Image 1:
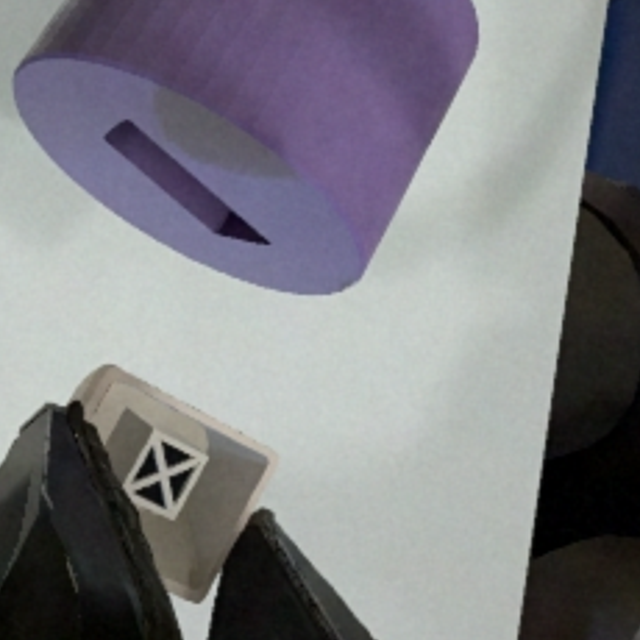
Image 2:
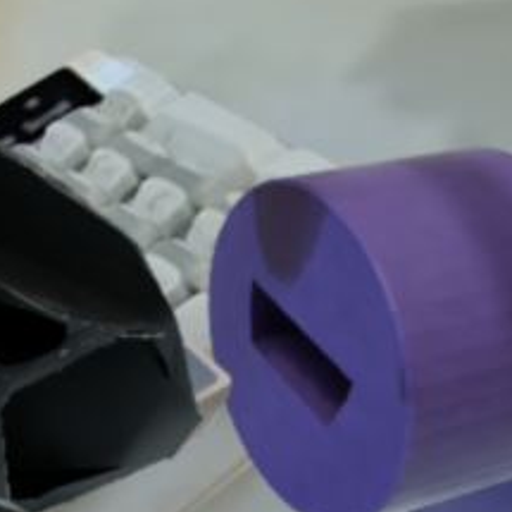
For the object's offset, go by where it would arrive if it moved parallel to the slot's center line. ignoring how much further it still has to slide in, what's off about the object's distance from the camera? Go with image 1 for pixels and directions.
it's too close
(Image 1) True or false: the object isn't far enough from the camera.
True
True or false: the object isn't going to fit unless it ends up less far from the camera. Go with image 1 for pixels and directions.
False
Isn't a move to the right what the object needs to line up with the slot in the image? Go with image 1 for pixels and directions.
No
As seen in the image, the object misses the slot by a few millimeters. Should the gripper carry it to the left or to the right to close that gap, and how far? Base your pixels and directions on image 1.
To the left, 12.0 mm
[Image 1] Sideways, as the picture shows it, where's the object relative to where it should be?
Too far right
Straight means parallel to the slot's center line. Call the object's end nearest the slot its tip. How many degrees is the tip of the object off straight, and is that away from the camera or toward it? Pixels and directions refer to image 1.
14°, toward the camera
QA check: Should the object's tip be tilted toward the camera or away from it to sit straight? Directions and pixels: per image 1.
The tip should be tilted 14° away from the camera.
